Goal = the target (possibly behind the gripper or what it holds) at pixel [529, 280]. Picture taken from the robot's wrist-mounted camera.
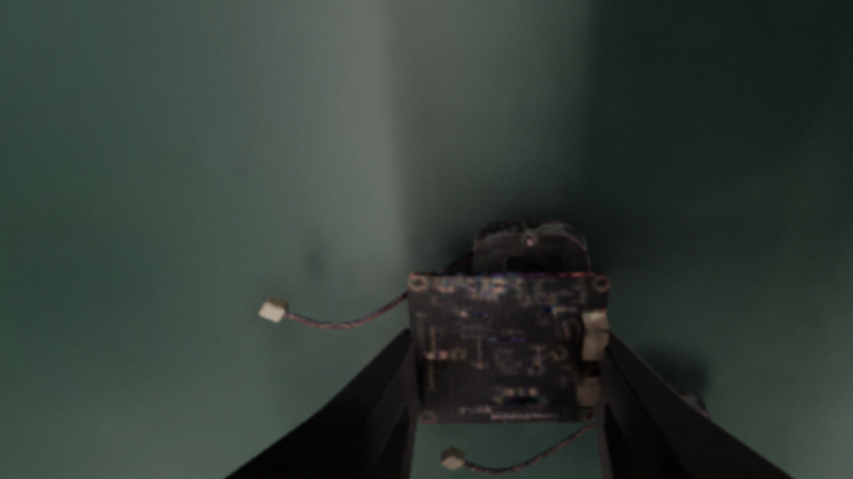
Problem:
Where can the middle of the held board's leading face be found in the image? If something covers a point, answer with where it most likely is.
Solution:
(507, 348)
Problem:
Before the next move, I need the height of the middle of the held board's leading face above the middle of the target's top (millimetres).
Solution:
11.2 mm
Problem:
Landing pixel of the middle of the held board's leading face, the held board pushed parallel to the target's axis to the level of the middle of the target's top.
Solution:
(507, 311)
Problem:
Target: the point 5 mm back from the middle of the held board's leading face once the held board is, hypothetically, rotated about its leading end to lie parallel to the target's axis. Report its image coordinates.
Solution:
(507, 367)
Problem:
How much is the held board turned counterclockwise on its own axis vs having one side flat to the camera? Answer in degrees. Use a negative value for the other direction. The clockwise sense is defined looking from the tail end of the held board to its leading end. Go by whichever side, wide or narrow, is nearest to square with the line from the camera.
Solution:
-1
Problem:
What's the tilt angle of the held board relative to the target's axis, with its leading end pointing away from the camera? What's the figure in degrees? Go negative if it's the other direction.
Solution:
1
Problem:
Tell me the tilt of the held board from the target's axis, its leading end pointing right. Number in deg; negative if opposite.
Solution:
-1
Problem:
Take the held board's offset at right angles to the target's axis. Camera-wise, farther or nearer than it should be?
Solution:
Farther
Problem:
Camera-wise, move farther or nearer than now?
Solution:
Nearer
